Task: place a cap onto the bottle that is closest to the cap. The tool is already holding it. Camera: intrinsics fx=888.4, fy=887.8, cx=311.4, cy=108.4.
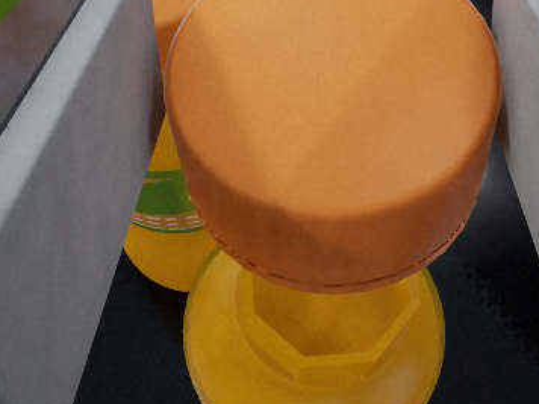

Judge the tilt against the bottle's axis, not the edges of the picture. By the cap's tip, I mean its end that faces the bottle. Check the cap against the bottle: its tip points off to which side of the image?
Right
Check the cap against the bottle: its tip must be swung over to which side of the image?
Left
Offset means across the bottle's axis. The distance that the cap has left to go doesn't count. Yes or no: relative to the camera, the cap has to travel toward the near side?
Yes
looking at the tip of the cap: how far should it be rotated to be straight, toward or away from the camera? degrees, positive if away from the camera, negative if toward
+7°
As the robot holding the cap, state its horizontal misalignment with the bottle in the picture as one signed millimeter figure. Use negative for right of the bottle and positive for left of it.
+3 mm
